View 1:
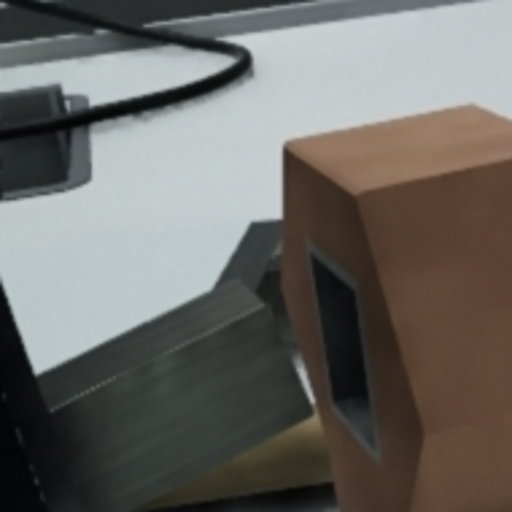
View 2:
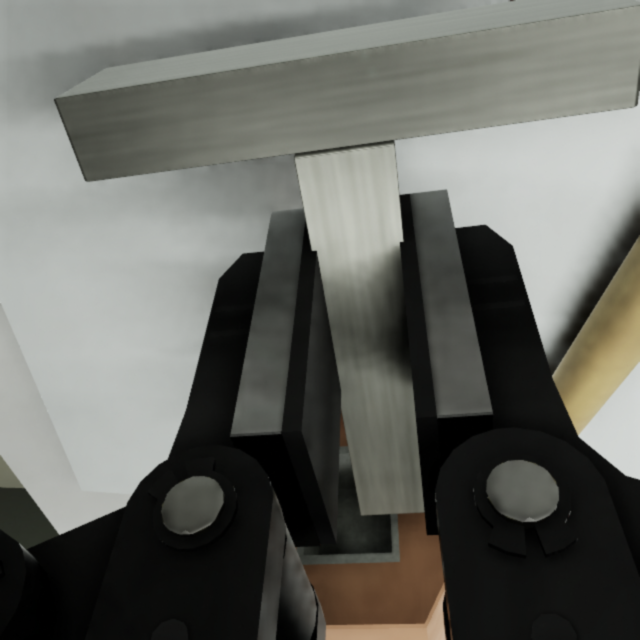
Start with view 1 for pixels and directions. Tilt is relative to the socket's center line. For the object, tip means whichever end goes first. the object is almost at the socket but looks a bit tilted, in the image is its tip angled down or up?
its tip is angled up.
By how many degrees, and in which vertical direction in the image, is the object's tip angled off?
12° up
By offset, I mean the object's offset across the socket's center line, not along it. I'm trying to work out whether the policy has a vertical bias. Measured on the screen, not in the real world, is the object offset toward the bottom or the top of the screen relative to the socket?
Top
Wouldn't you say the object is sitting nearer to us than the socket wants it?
No
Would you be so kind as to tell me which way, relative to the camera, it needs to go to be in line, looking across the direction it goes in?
Toward the camera
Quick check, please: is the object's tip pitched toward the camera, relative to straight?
Yes
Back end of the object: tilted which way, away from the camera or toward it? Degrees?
Away from the camera, 5°
